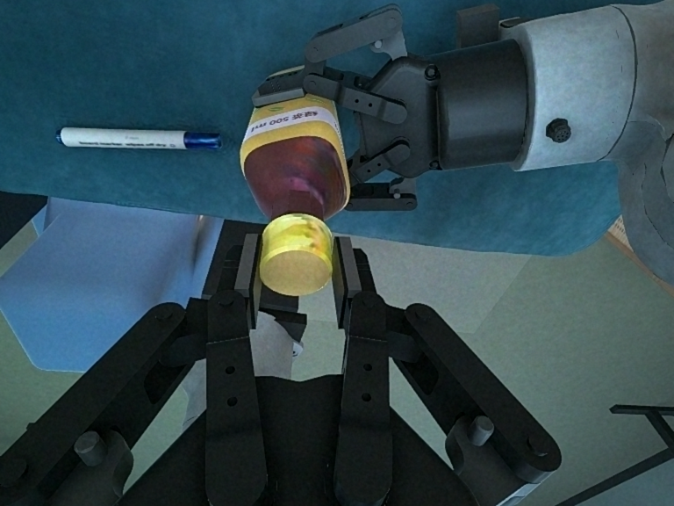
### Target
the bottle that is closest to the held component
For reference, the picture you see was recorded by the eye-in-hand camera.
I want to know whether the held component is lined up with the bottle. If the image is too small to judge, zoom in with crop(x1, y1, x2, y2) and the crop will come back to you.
crop(220, 160, 350, 290)
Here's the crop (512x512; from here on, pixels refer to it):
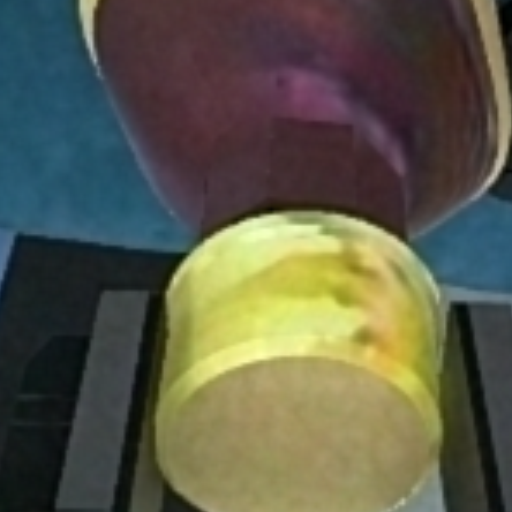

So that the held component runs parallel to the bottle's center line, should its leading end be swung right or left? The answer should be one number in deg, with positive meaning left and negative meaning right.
-0.8

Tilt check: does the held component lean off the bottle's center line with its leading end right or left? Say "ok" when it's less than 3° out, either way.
ok

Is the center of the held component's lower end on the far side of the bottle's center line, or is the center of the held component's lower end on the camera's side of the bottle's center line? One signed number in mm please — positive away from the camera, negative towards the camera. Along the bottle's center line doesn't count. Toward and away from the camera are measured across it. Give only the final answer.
-1.6
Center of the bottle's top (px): (301, 288)
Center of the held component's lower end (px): (304, 320)
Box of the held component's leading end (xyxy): [164, 208, 441, 419]
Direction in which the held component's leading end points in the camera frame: [-0.08, -0.65, 0.75]
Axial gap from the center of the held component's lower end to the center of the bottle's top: 8.5 mm
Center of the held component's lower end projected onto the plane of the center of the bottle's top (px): (305, 278)
